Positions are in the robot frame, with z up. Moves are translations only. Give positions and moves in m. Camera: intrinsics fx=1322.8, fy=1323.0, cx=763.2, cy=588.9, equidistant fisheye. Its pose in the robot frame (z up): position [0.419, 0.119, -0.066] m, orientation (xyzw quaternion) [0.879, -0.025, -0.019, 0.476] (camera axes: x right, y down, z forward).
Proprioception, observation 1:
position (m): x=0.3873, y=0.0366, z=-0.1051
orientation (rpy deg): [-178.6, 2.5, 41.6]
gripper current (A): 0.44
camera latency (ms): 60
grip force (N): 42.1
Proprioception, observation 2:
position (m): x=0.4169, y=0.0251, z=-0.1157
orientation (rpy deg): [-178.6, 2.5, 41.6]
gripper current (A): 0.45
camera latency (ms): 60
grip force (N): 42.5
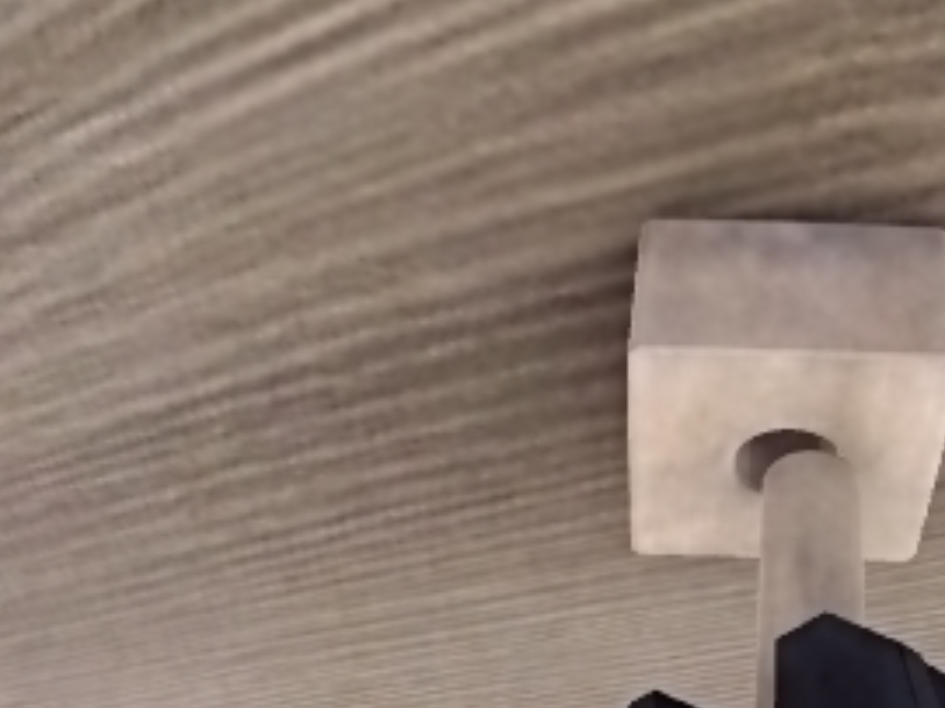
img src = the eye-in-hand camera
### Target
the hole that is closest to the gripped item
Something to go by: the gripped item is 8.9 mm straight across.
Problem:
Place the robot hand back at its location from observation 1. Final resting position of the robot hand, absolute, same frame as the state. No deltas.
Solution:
x=0.3873, y=0.0366, z=-0.1051
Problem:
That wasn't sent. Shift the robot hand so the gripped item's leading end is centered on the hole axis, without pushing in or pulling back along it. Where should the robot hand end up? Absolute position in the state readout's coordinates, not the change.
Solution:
x=0.4148, y=0.0251, z=-0.1157
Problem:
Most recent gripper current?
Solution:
0.45 A
